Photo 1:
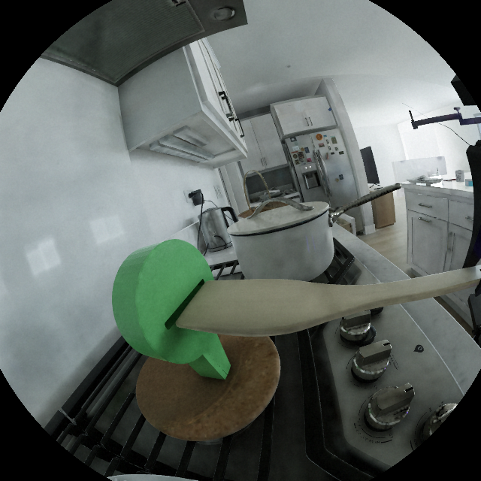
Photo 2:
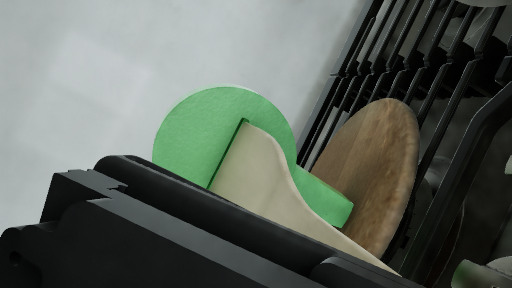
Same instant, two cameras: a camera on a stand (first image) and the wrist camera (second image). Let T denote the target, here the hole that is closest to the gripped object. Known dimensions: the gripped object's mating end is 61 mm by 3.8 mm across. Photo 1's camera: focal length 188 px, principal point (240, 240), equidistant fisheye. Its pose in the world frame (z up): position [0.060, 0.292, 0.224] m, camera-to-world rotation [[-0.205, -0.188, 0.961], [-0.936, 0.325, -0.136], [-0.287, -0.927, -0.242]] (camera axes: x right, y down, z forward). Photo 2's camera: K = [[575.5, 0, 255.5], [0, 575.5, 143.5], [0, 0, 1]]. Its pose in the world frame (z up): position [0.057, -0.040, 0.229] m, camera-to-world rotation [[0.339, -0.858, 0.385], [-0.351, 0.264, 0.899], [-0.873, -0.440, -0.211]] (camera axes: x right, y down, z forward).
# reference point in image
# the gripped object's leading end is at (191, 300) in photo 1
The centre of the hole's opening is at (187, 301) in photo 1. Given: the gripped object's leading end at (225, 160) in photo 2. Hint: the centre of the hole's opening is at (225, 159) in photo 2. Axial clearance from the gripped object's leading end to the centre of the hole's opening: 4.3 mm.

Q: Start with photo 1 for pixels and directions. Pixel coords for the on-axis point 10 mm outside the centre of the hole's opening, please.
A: (197, 300)
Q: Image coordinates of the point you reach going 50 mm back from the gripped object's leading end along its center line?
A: (255, 303)
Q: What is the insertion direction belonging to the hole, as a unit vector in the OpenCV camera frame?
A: [-0.92, 0.19, 0.34]
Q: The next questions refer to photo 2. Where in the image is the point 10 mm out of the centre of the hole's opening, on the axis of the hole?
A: (227, 162)
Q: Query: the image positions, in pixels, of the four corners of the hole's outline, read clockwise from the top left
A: (242, 116), (250, 120), (209, 201), (201, 197)
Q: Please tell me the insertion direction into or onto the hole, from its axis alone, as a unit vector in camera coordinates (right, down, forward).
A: [-0.14, -0.18, 0.97]
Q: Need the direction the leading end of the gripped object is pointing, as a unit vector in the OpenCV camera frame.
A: [-0.31, -0.21, 0.93]
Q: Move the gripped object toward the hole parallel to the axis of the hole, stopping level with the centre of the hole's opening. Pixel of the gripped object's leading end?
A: (225, 159)
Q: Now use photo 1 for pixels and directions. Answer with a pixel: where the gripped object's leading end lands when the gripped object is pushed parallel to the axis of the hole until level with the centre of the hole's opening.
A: (187, 300)
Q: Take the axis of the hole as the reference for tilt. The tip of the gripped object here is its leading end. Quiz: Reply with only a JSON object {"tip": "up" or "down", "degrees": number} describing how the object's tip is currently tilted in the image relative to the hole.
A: {"tip": "up", "degrees": 6}
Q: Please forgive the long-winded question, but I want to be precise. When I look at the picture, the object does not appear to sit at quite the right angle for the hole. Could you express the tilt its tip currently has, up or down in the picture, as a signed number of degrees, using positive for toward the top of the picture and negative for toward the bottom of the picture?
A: +6°
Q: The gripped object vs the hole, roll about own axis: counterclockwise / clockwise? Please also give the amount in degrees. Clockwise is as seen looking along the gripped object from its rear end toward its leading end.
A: Clockwise, 1°
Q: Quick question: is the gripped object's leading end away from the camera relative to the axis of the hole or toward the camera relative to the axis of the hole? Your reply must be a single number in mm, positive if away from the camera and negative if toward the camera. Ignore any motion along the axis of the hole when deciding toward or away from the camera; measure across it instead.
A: -0.3
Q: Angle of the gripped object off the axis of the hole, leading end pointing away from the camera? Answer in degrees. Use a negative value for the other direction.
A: -8
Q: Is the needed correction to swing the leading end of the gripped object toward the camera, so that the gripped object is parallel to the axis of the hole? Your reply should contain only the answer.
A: No
